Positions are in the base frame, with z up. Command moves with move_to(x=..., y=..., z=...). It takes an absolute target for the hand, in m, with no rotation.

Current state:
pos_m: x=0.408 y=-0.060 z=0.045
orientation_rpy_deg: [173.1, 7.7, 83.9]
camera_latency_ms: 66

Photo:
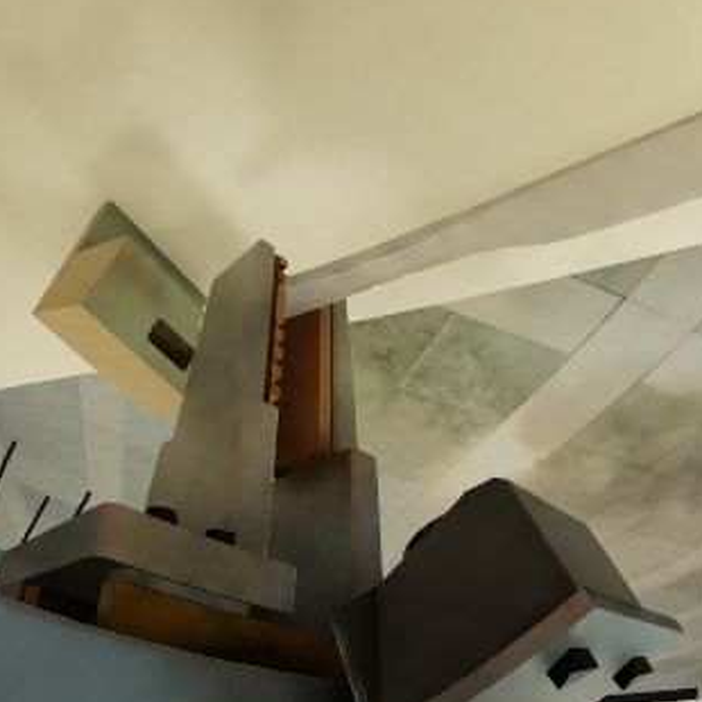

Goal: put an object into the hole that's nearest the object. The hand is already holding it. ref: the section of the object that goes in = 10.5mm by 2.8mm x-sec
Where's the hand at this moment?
x=0.408 y=-0.060 z=0.045

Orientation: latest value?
[173.1, 7.7, 83.9]
